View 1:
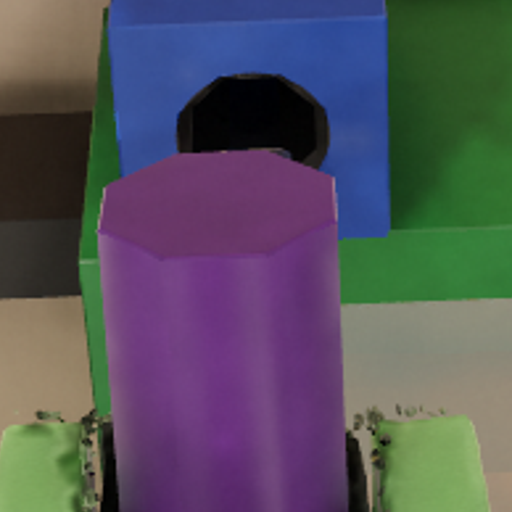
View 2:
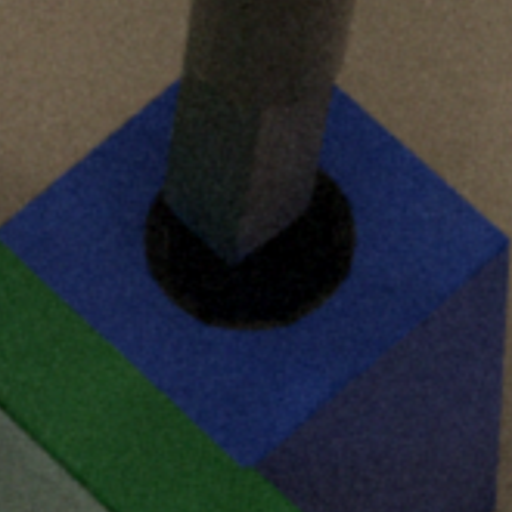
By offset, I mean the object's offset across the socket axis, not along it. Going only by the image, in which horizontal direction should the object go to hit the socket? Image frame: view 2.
Rightward
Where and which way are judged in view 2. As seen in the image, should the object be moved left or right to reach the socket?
Right
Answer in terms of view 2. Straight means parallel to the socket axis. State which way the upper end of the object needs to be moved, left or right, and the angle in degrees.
Left, 8 degrees
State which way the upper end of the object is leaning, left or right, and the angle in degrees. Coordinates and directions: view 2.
Right, 8 degrees
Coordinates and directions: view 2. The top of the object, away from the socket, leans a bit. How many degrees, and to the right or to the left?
8° to the right
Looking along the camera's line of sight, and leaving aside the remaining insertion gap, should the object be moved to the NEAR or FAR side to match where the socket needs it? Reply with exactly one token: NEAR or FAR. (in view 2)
FAR
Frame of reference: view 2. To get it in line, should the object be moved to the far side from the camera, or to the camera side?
To the far side from the camera, 1 mm.
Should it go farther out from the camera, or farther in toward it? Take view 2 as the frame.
Farther out from the camera, 1 mm.
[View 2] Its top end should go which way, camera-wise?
Toward the camera.
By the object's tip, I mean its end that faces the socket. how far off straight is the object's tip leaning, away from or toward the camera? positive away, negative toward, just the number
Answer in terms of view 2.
-7°
